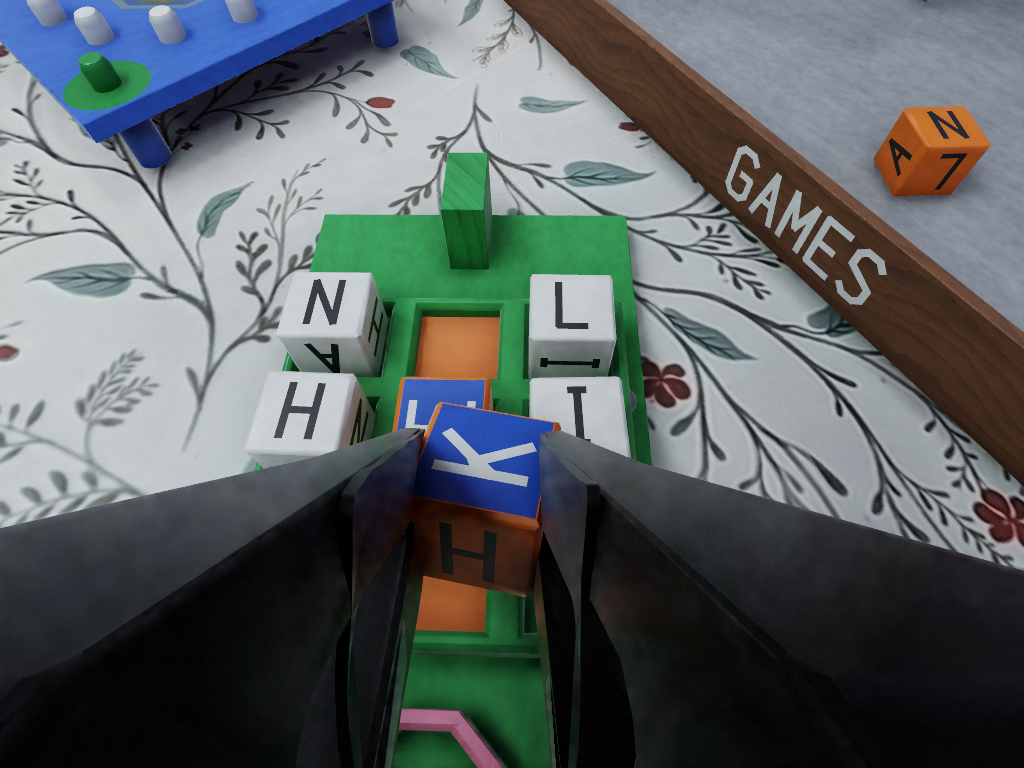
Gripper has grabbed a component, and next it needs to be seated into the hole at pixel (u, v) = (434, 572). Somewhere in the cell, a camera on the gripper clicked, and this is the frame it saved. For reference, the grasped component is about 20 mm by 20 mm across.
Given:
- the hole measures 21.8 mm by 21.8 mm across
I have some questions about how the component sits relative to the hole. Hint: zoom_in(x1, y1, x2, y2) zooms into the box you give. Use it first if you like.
zoom_in(250, 300, 700, 750)
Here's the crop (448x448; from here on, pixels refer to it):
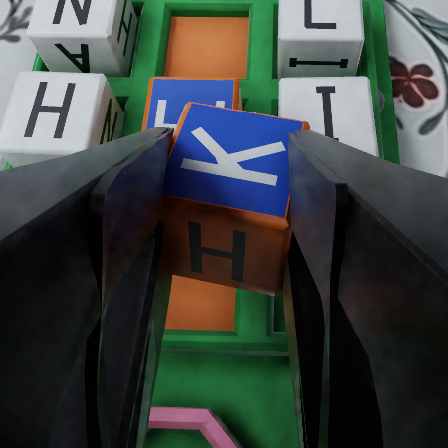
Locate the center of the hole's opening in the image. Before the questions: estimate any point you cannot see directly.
(184,271)
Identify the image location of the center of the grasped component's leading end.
(231,232)
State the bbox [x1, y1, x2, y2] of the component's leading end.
[155, 174, 299, 300]
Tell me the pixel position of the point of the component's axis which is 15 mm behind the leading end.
(233,176)
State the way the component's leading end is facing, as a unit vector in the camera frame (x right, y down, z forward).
[-0.05, 0.73, 0.68]
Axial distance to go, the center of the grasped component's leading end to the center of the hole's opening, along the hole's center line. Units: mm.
Unclear from nearly end-on: roughly 23 to 36 mm. A look from the side would settle it.
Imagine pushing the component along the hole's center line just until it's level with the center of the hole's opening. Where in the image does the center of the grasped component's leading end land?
(240,267)
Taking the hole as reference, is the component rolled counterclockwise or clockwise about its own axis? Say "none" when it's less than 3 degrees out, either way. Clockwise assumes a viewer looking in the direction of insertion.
clockwise
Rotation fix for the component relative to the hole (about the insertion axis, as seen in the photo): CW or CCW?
CCW
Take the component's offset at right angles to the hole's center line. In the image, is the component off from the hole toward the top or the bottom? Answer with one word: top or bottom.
top
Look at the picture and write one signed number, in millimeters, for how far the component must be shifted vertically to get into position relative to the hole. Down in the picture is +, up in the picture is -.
+0.8 mm
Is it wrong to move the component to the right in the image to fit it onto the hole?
Yes
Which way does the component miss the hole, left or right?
right
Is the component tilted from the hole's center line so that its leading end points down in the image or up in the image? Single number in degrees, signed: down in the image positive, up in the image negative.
16.7
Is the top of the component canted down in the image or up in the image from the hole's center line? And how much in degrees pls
16.7 degrees up
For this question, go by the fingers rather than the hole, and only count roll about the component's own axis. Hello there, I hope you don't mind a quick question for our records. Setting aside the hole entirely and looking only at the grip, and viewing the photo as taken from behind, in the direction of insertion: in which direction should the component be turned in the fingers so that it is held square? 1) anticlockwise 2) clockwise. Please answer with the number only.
1
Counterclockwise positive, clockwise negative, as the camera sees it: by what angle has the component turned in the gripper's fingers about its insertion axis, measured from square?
-11.9°
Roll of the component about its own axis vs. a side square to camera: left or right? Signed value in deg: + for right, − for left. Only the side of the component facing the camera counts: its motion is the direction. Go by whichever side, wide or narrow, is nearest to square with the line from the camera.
-11.8
